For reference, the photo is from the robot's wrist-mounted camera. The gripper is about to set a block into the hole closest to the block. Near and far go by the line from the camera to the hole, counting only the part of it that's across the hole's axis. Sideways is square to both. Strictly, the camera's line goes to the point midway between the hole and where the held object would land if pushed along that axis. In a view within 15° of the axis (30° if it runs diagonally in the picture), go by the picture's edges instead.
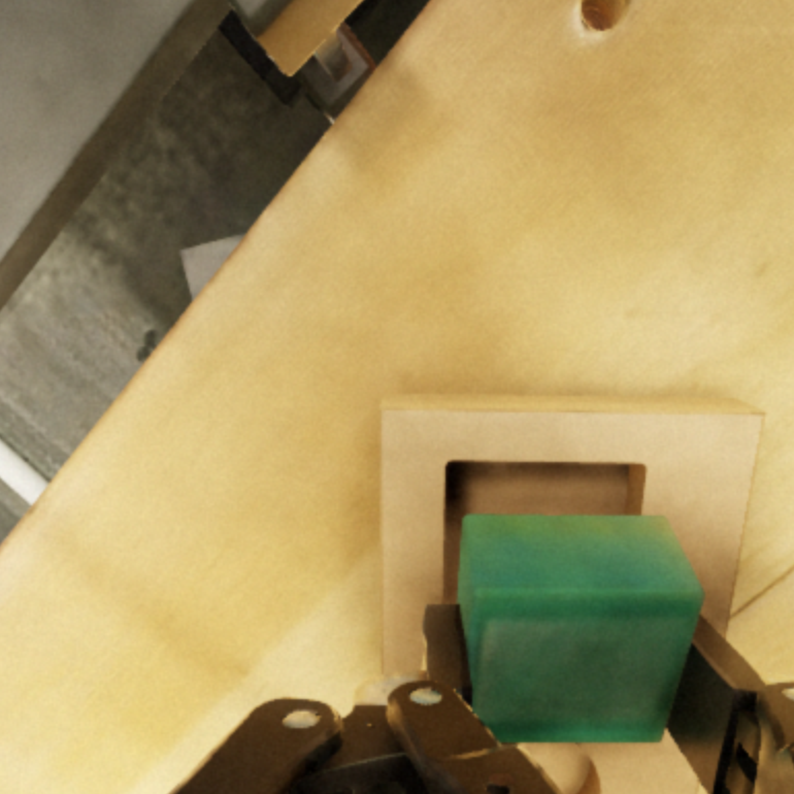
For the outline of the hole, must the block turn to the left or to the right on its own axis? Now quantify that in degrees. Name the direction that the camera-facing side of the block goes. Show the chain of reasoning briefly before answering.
Across its leading end, its midline runs from (456, 589) to (647, 590)
Matched to the hole, that would run from (456, 591) to (648, 588)
So it's rolled about 1° to the right
So: 1° left

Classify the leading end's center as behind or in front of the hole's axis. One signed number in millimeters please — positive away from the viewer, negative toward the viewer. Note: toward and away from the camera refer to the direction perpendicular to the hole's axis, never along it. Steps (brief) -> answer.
Leading end at (552, 590), hole at (539, 551)
Gap along the axis ≈ 11.1 mm
Pushed straight in, it lands at (546, 571)
Its miss has a component of 20.9 px away from the viewer
Scale that way ≈ 4.31 px/mm
Offset = 20.9 / 4.31 = 4.8 mm
So: +4.8

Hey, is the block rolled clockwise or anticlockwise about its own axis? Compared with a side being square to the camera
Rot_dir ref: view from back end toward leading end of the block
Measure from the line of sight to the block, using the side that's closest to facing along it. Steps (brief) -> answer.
Across its leading end, its midline runs from (456, 589) to (647, 590)
Square to the camera, that would run from (460, 616) to (648, 562)
So it's rolled about 20° clockwise
So: clockwise

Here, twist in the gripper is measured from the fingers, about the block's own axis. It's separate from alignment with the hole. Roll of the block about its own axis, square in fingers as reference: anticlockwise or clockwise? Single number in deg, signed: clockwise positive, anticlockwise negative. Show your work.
Across its leading end, its midline runs from (456, 589) to (647, 590)
Square in the fingers, that would run from (456, 590) to (647, 589)
So it's rolled about 1° clockwise
So: +1

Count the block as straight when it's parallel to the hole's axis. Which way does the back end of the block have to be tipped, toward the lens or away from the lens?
Toward the lens

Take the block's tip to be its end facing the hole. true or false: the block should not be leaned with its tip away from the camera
false
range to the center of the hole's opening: 18.0 cm
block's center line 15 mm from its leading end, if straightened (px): (561, 619)
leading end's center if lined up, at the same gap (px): (544, 569)
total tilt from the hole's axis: 15°
